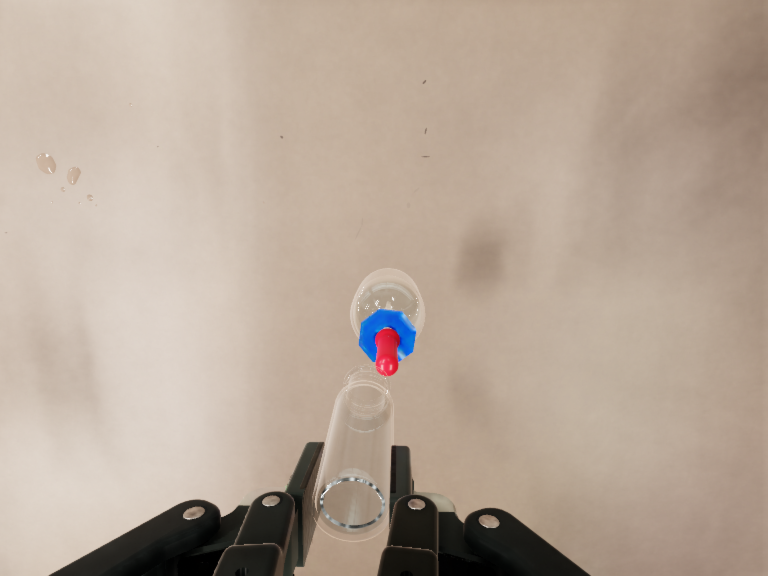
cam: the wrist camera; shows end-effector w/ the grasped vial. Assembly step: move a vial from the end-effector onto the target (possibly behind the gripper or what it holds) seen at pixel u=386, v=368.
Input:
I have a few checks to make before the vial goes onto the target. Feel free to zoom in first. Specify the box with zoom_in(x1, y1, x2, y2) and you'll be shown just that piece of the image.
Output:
zoom_in(300, 330, 400, 430)
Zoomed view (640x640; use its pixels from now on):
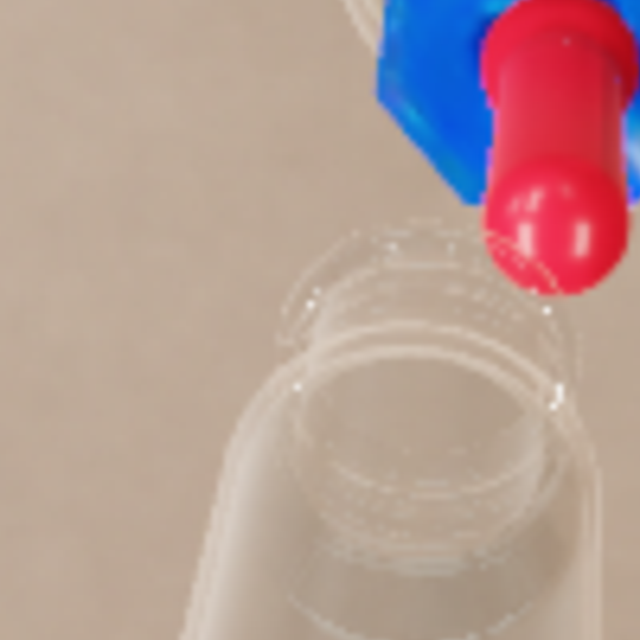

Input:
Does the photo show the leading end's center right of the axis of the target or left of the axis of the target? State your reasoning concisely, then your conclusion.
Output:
Leading end at [429, 347], target at [556, 248]
Gap along the axis ≈ 16.0 mm
Pushed straight on, it lands at [441, 257]
Its miss has a component of 114.0 px left
Scale that way ≈ 11.96 px/mm
Offset = 114.0 / 11.96 = 9.5 mm
Answer: Left

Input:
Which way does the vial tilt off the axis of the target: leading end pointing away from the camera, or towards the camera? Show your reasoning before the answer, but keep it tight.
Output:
If it were straight, the vial would be seen about 27° from end-on
It's seen about 33° from end-on
Its tail end leans 33 - 27 = 6° away from the camera, so its leading end points towards the camera
Answer: Towards

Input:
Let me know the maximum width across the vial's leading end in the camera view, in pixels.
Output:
301 px

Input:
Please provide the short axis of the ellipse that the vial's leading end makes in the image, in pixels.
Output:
259 px

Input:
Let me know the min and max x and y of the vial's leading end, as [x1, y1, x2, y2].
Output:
[279, 214, 579, 474]

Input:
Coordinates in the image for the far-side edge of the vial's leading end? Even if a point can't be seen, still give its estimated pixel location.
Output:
[421, 474]

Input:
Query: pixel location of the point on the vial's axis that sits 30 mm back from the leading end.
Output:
[398, 598]

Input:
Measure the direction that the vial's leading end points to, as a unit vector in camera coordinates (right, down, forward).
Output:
[0.03, -0.32, 0.95]
